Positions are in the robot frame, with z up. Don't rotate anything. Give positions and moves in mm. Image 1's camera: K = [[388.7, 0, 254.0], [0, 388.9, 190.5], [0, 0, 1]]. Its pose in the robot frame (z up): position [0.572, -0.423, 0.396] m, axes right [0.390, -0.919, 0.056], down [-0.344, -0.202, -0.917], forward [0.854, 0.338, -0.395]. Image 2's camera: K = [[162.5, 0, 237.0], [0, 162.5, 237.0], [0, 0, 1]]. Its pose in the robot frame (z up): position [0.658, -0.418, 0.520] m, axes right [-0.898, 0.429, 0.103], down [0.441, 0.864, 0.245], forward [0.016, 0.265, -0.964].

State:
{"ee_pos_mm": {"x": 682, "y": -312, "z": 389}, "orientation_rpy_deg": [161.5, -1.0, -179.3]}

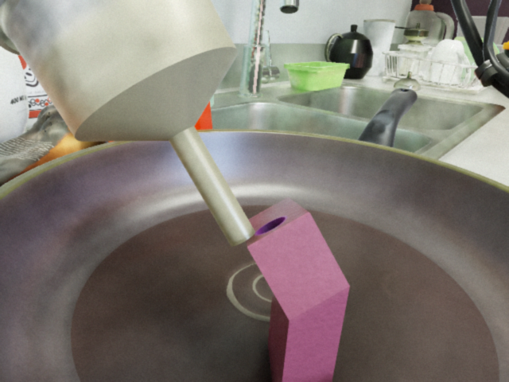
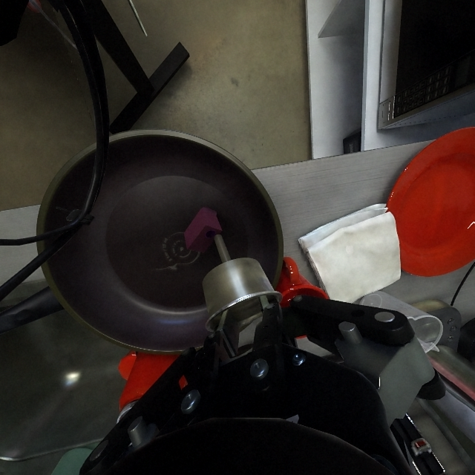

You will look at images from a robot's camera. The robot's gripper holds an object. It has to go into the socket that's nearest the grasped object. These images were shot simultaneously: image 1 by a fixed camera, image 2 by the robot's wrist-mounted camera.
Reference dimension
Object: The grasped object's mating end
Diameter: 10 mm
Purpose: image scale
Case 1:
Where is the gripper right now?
{"x": 682, "y": -312, "z": 389}
